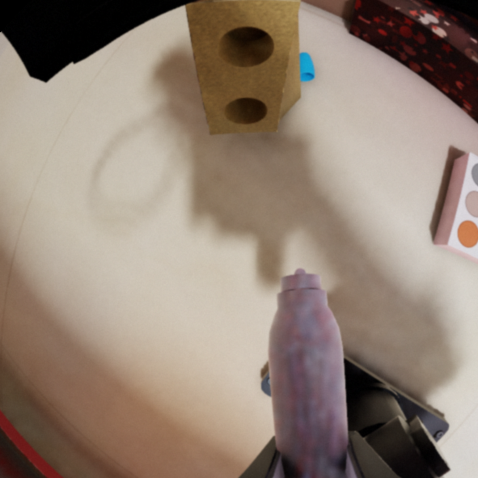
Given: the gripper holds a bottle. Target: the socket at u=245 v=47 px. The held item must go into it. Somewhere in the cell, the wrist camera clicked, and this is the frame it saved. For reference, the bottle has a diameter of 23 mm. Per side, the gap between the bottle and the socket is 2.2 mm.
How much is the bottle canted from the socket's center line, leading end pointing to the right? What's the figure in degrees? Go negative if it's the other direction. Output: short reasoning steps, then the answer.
Leading end at (299, 268)
50 mm back along its center line: (310, 425)
If it were straight, that would be at (311, 420)
The difference has a component of 2.8 px to the left
At about 3.09 px/mm, that's 2.8 / 3.09 = 0.9 mm
Its tail end leans asin(0.9 / 50) = 1° that way, so its leading end points to the right
So: 1

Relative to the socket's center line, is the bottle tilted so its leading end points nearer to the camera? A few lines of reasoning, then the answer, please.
If it were straight, the bottle would be seen about 82° from end-on
It's seen about 77° from end-on
Its tail end leans 82 - 77 = 5° nearer to the camera, so its leading end points further from the camera
So: No

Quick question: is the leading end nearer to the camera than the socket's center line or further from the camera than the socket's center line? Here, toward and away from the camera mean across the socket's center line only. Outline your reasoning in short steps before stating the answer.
Leading end at (299, 268), socket at (245, 47)
Gap along the axis ≈ 111.7 mm
Pushed straight in, it lands at (284, 40)
Its miss has a component of 6.0 px nearer to the camera
Scale that way ≈ 1.49 px/mm
Offset = 6.0 / 1.49 = 4.0 mm
So: Nearer
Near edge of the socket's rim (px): (244, 26)
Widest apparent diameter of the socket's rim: 57 px
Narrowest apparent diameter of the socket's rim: 40 px
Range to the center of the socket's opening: 15.4 cm
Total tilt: 5°
